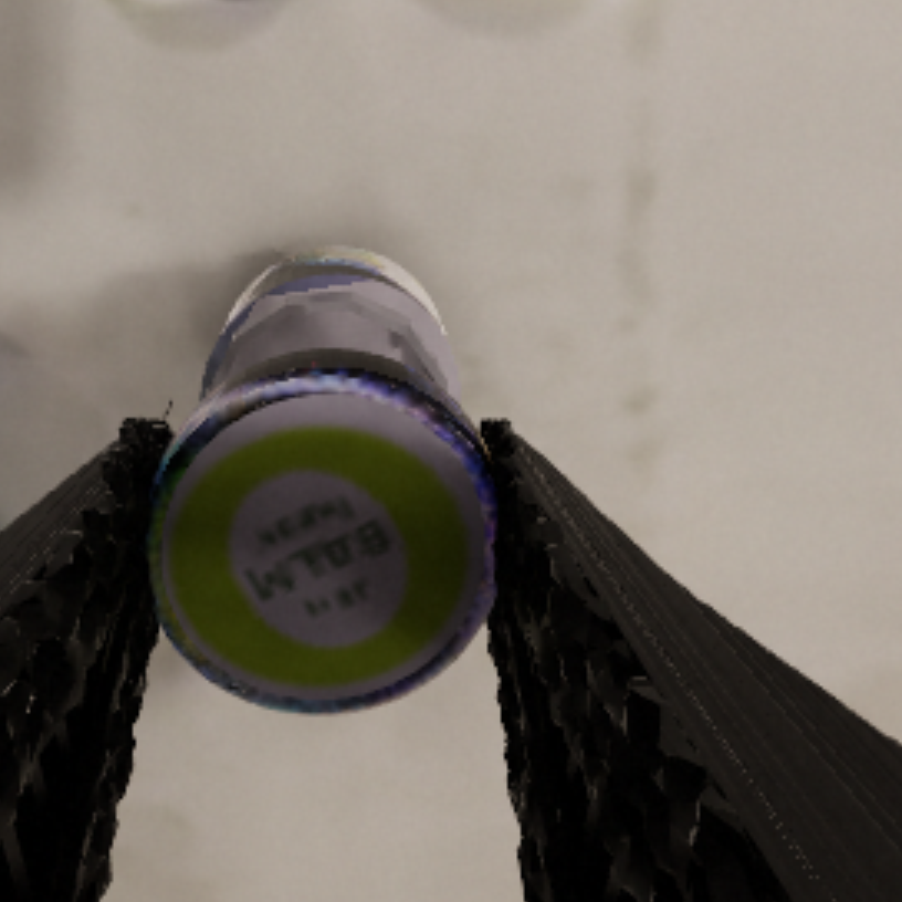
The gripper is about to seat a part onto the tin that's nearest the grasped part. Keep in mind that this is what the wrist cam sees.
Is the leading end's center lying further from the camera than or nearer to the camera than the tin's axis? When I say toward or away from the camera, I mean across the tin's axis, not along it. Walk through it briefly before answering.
Leading end at [322, 516], tin at [327, 419]
Gap along the axis ≈ 19.7 mm
Pushed straight on, it lands at [326, 435]
Its miss has a component of 16.3 px further from the camera
Scale that way ≈ 6.56 px/mm
Offset = 16.3 / 6.56 = 2.5 mm
Answer: Further
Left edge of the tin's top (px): [204, 412]
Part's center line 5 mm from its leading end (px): [321, 542]
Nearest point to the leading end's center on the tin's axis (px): [324, 497]
